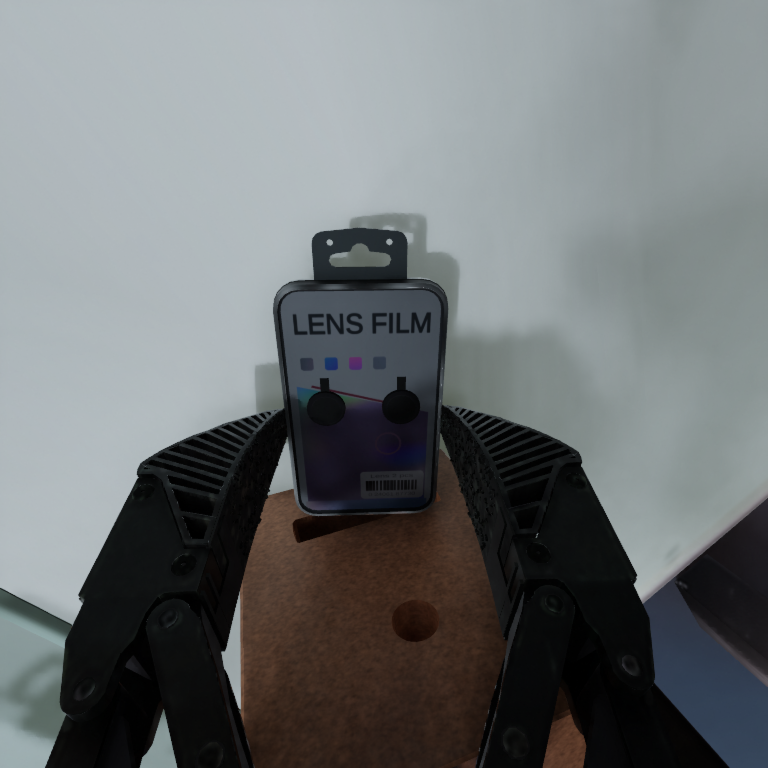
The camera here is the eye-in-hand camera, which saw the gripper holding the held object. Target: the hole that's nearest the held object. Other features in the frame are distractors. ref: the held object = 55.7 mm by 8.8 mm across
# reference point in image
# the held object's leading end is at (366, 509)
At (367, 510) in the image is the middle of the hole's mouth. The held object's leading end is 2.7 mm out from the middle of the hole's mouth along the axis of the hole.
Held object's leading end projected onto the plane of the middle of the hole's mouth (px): (367, 514)
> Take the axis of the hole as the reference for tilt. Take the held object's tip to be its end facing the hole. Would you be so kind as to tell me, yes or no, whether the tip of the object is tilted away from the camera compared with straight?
Yes
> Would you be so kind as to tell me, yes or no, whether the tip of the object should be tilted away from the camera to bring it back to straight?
No
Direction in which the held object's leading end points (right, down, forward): [0.00, 0.89, 0.45]
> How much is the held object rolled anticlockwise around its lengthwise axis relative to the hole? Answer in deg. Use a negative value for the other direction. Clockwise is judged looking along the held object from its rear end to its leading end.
-15
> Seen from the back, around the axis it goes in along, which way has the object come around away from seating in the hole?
Clockwise
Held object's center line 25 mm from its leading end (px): (365, 458)
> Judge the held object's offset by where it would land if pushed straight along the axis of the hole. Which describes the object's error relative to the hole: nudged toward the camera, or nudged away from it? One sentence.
It's nudged toward the camera.
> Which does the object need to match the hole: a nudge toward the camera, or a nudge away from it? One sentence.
It needs a nudge away from the camera.
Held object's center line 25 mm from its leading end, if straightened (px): (357, 456)
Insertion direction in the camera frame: [0.11, 0.92, 0.38]
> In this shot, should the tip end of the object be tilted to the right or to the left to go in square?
It should be tilted to the right.
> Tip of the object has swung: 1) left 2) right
1
